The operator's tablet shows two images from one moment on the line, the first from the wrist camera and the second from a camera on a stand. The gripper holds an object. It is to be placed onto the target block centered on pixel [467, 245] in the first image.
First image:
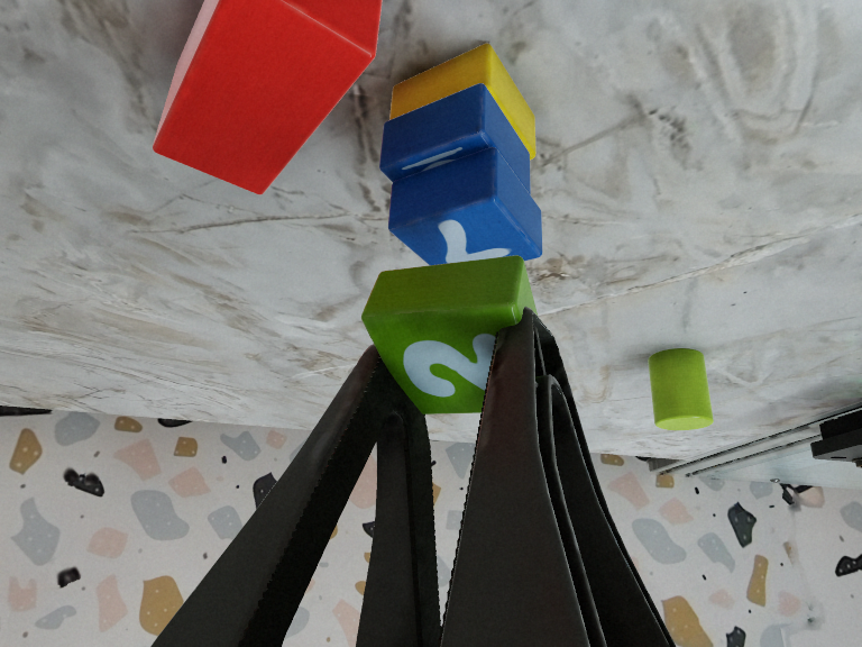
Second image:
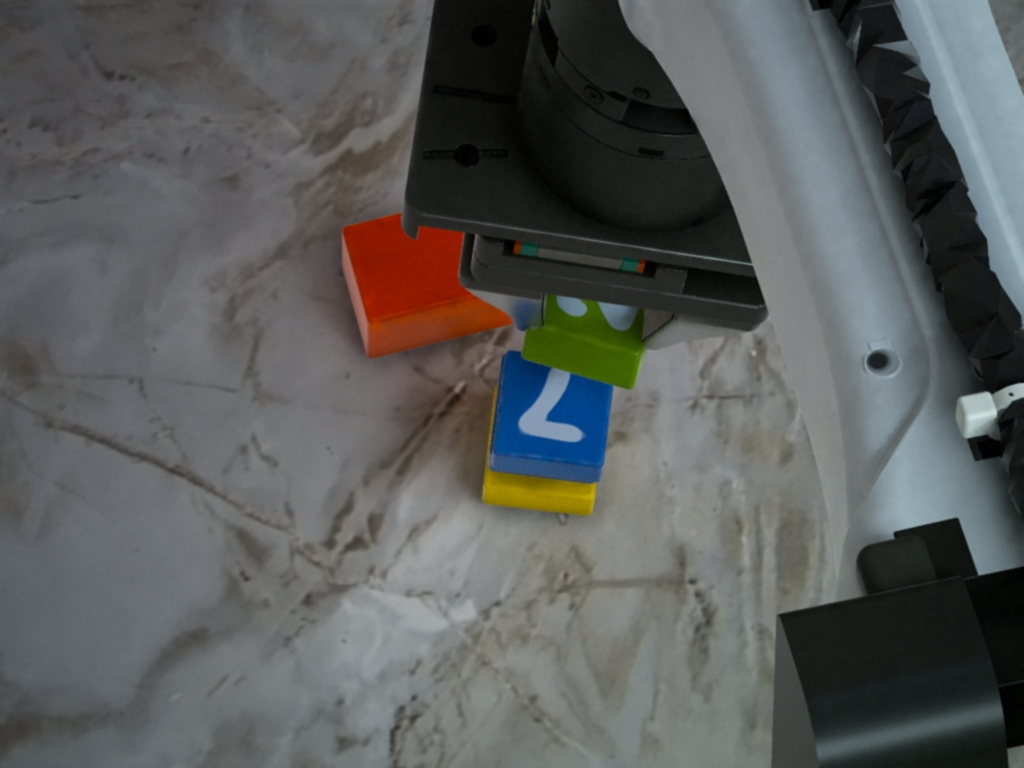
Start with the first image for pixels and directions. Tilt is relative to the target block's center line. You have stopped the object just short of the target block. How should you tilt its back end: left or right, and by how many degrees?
Right, 9°
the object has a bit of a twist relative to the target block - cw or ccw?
cw
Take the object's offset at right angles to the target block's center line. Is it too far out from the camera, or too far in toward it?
Too far in toward the camera, 13 mm.
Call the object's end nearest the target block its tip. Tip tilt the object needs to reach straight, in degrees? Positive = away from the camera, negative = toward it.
-22°
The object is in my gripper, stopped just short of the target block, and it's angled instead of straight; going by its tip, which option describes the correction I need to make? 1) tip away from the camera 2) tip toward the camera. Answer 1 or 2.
2
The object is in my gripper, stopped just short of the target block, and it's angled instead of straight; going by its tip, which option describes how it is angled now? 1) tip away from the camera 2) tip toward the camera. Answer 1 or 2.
1
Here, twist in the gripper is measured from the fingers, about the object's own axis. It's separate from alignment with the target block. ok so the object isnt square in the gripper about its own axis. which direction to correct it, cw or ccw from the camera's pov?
ccw
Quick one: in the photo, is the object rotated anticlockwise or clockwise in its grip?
It's rotated clockwise in its grip.
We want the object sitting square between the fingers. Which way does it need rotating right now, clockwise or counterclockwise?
It needs rotating counterclockwise, by 11°.
